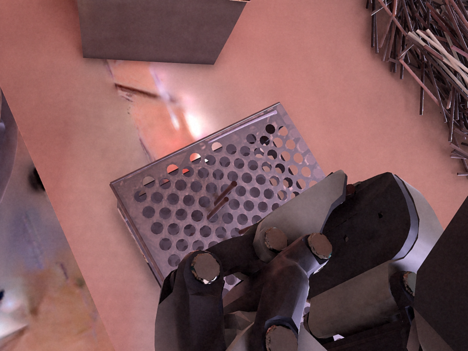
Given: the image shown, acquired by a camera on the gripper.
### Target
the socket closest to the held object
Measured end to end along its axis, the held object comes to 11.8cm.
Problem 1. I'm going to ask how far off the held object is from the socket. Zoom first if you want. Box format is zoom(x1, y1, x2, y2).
zoom(170, 190, 270, 290)
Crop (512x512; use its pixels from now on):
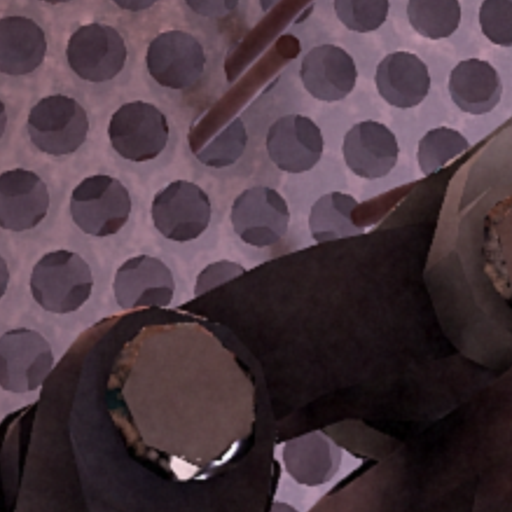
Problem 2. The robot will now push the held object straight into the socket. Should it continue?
Not yet. Shift the held object 3.0 mm away from the camera. Then slide it straight in.
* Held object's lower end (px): [362, 216]
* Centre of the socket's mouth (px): [337, 222]
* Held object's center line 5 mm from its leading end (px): [376, 211]
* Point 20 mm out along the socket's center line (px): [384, 203]
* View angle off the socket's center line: 18°
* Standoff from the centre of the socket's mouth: 19.1 mm
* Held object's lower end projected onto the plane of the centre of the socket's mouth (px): [319, 233]
